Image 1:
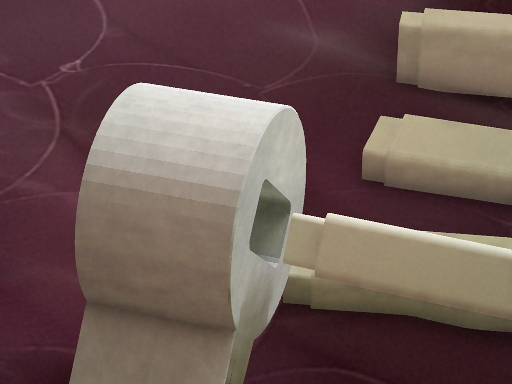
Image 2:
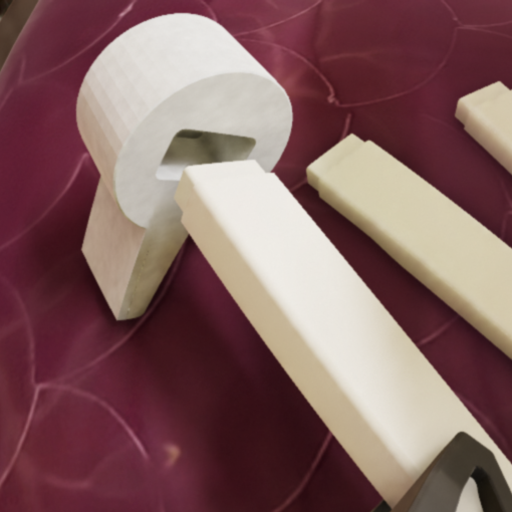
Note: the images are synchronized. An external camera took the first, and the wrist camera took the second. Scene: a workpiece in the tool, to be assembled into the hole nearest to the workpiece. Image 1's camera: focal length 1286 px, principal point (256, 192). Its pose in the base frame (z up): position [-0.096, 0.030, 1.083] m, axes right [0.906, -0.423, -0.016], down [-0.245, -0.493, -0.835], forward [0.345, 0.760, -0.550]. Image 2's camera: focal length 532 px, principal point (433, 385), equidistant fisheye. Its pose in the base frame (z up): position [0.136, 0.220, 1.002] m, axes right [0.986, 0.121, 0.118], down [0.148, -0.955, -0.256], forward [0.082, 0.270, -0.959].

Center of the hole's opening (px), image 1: (271, 224)
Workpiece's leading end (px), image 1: (298, 239)
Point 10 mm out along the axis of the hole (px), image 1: (300, 230)
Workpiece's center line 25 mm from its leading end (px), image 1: (373, 254)
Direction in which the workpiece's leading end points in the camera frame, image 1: [-0.95, -0.19, 0.26]
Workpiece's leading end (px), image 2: (215, 178)
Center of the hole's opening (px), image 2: (207, 157)
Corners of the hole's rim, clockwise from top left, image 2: (178, 128), (259, 138), (232, 182), (152, 179)
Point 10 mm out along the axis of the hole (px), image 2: (218, 172)
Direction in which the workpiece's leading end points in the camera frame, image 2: [-0.63, -0.77, 0.10]
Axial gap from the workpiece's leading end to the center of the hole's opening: 0.0102 m
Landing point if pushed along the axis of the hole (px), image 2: (204, 163)
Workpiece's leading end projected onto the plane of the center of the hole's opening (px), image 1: (269, 233)
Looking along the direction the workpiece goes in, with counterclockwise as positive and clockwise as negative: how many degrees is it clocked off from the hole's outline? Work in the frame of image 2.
9°
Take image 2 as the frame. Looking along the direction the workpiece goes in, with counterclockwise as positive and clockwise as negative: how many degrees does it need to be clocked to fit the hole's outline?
-9°
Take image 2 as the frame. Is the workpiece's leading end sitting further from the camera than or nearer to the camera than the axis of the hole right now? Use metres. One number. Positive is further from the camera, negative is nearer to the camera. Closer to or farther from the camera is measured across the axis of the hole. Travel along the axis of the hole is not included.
0.0018
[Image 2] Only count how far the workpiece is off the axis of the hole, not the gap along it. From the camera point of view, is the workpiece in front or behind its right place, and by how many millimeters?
Behind, 1.8 mm
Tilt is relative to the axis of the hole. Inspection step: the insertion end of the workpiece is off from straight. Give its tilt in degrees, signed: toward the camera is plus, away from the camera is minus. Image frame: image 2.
2°
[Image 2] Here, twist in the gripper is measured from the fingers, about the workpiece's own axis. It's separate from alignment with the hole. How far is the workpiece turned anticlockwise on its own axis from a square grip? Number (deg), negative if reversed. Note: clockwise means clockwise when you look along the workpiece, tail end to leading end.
9
